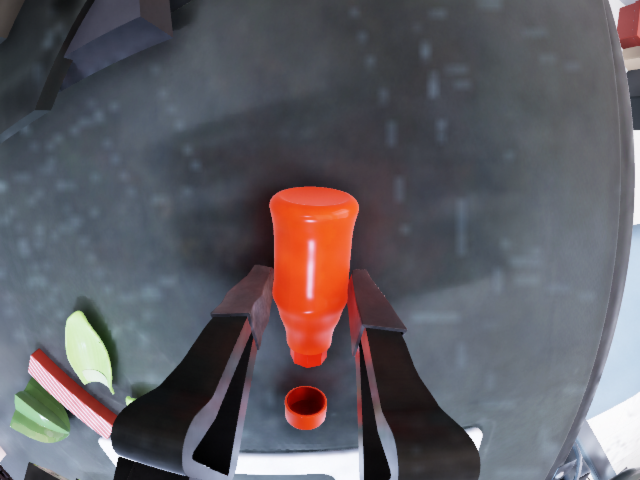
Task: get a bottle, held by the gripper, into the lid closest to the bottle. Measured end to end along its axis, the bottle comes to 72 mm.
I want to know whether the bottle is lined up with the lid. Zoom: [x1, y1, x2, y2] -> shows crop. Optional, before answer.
[210, 240, 420, 450]
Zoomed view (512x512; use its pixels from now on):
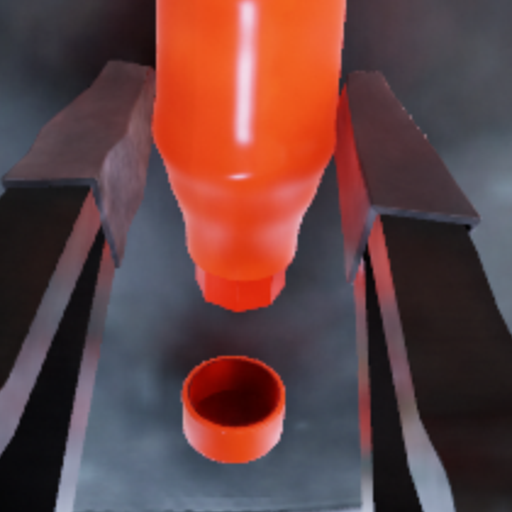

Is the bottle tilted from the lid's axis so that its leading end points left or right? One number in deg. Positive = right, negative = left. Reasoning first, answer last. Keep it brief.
Leading end at [240, 281]
50 mm back along its center line: [249, 32]
If it were straight, that would be at [252, 32]
The difference has a component of 2.7 px left
At about 6.75 px/mm, that's 2.7 / 6.75 = 0.4 mm
Its tail end leans asin(0.4 / 50) = 0° that way
Answer: 0

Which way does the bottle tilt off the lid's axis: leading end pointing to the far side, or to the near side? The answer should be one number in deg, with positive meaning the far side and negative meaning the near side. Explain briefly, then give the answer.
Leading end at [240, 281]
50 mm back along its center line: [249, 32]
If it were straight, that would be at [252, 32]
The difference has a component of 0.4 px to the near side
At about 2.88 px/mm, that's 0.4 / 2.88 = 0.1 mm
Its tail end leans asin(0.1 / 50) = 0° that way
Answer: 0

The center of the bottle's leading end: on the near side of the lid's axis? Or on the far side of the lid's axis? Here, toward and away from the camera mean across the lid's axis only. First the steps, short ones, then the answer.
Leading end at [240, 281], lid at [234, 391]
Gap along the axis ≈ 26.1 mm
Pushed straight in, it lands at [236, 373]
Its miss has a component of 18.4 px to the far side
Scale that way ≈ 3.75 px/mm
Offset = 18.4 / 3.75 = 4.9 mm
Answer: far side

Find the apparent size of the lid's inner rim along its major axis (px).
88

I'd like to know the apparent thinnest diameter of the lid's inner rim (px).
65

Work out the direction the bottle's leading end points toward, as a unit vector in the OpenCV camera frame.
[-0.05, 0.92, 0.39]

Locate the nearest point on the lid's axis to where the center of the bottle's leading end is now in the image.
[238, 300]

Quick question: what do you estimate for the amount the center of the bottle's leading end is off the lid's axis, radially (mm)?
4.9

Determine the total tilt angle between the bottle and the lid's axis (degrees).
0
